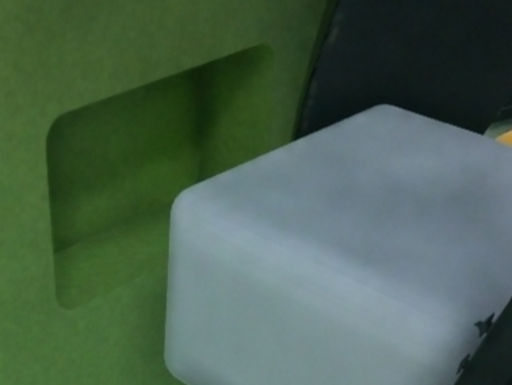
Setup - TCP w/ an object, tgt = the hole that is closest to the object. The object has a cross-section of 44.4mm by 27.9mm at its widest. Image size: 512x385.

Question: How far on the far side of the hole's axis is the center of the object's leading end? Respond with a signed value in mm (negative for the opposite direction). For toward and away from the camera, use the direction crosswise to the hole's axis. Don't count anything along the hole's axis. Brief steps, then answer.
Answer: Leading end at (268, 230), hole at (169, 174)
Gap along the axis ≈ 17.4 mm
Pushed straight in, it lands at (177, 193)
Its miss has a component of 14.3 px further from the camera
Scale that way ≈ 4.23 px/mm
Offset = 14.3 / 4.23 = 3.4 mm
Answer: +3.4

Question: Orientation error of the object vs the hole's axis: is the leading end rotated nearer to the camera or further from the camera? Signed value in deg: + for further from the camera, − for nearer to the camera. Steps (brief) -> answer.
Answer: If it were straight, the object would be seen about 57° from end-on
It's seen about 58° from end-on
Its rear end leans 58 - 57 = 1° further from the camera, so its leading end points nearer to the camera
Answer: -1

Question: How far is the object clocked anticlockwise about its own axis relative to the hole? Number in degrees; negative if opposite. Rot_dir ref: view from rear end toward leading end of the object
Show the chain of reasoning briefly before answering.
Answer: Across its leading end, its midline runs from (259, 309) to (278, 141)
Matched to the hole, that would run from (259, 309) to (278, 141)
So it's rolled about 0°
Answer: 0

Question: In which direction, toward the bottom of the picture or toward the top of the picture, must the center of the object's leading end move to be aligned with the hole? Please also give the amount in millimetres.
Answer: Up, 2.2 mm

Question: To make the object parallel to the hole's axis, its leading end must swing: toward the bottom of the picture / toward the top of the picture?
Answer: Down

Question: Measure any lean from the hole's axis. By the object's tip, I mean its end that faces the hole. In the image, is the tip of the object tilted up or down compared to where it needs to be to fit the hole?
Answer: up

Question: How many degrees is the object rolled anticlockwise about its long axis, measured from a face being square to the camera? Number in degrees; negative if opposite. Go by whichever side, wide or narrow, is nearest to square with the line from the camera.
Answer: +34

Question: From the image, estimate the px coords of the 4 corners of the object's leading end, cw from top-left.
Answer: (163, 190), (374, 99), (347, 259), (156, 367)

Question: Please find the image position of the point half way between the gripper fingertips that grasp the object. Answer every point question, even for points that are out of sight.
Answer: (404, 320)

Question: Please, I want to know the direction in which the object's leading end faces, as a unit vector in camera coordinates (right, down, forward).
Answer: [-0.67, -0.44, 0.60]

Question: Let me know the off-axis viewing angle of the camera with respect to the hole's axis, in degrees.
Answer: 51°

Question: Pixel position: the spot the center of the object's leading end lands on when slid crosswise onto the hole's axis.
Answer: (262, 209)
